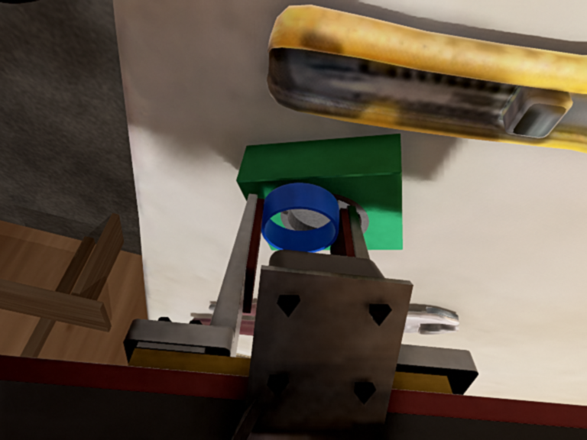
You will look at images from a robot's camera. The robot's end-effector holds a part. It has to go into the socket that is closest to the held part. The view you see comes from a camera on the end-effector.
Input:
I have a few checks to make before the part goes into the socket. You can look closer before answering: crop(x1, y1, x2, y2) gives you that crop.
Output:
crop(160, 80, 410, 330)
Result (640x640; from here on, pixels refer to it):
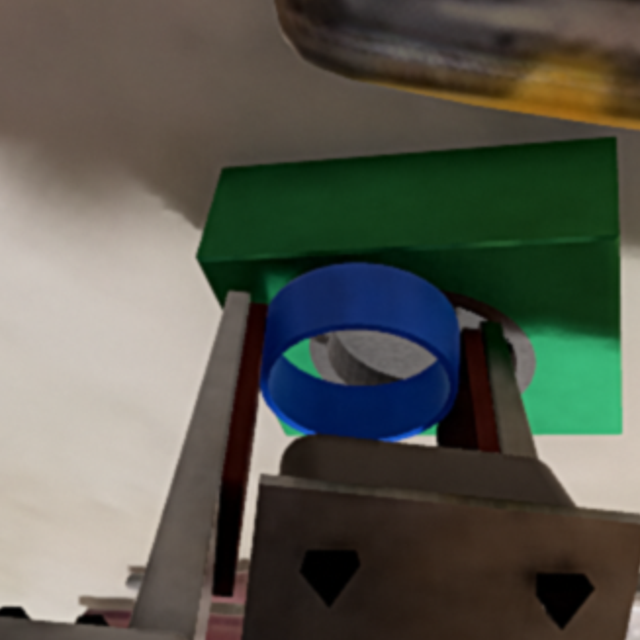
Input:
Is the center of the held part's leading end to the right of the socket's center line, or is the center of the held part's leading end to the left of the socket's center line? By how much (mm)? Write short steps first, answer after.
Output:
Leading end at [360, 331], socket at [420, 360]
Gap along the axis ≈ 8.2 mm
Pushed straight in, it lands at [366, 293]
Its miss has a component of 62.6 px left
Scale that way ≈ 5.58 px/mm
Offset = 62.6 / 5.58 = 11.2 mm
So: 11.2 mm left
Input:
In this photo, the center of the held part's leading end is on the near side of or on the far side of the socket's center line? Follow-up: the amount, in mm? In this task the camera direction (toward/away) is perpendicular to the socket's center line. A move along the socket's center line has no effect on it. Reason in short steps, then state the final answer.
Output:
Leading end at [360, 331], socket at [420, 360]
Gap along the axis ≈ 8.2 mm
Pushed straight in, it lands at [366, 293]
Its miss has a component of 58.7 px to the near side
Scale that way ≈ 3.38 px/mm
Offset = 58.7 / 3.38 = 17.4 mm
So: 17.4 mm to the near side
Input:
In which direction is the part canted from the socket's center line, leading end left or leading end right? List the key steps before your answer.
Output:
Leading end at [360, 331]
10 mm back along its center line: [359, 378]
If it were straight, that would be at [352, 380]
The difference has a component of 6.1 px right
At about 6.19 px/mm, that's 6.1 / 6.19 = 1.0 mm
Its tail end leans asin(1.0 / 10) = 6° that way, so its leading end points left
So: Left
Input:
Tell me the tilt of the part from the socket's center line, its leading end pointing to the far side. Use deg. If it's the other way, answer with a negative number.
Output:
4
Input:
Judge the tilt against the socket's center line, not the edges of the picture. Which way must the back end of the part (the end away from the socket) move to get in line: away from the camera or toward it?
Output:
Away from the camera
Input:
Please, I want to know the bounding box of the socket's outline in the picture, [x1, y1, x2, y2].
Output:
[327, 299, 516, 412]
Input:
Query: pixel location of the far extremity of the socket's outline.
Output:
[411, 410]
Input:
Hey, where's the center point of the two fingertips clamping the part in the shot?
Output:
[355, 369]
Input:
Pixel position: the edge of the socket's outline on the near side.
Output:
[431, 301]
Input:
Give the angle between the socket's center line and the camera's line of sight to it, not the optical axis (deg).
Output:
54
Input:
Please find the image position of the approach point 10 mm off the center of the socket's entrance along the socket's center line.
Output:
[415, 405]
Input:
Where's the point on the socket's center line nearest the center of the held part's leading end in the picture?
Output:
[416, 396]
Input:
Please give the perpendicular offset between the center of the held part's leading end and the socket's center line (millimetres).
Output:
20.7
